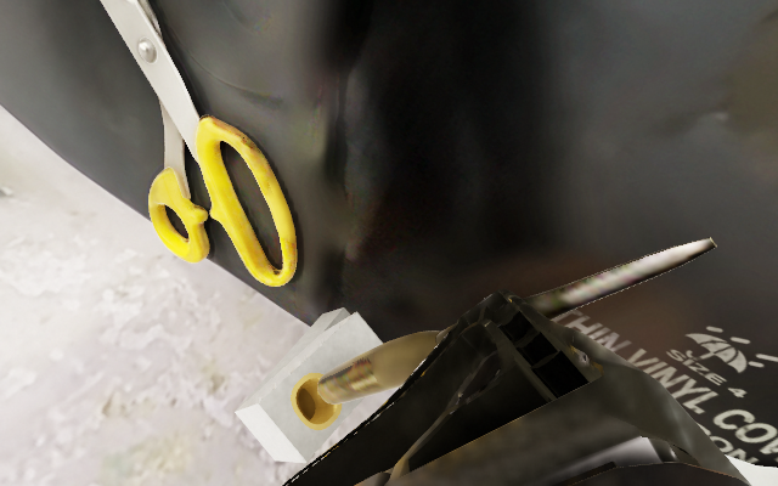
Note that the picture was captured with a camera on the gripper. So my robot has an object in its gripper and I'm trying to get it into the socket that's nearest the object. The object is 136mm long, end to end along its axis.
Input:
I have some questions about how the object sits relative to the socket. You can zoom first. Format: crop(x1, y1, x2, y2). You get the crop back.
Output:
crop(270, 320, 400, 450)
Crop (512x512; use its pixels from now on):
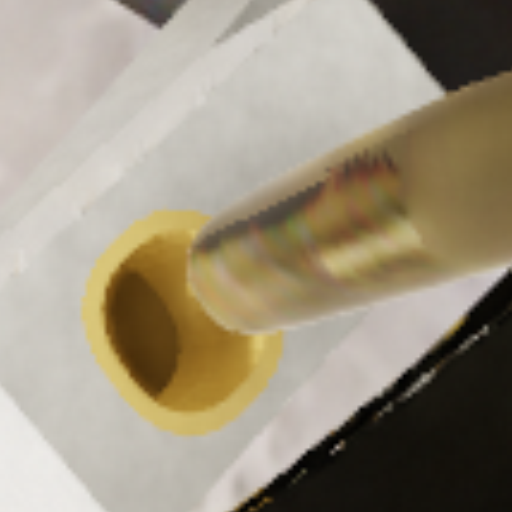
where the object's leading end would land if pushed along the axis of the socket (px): (227,274)
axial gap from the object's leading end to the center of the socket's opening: 1.8 mm
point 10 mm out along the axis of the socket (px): (222,309)
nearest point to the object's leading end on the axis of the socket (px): (192,317)
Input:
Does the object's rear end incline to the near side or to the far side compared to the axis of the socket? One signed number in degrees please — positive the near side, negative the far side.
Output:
-4.2
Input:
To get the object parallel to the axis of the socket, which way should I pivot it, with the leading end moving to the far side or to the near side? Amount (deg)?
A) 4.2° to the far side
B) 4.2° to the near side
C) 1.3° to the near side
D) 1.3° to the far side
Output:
A
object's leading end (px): (234,272)
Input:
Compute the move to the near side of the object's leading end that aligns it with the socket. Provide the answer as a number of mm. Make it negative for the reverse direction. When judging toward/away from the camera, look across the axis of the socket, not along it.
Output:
5.1
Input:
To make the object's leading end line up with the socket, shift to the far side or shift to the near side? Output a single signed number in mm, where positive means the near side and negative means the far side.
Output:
5.1
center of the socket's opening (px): (185,319)
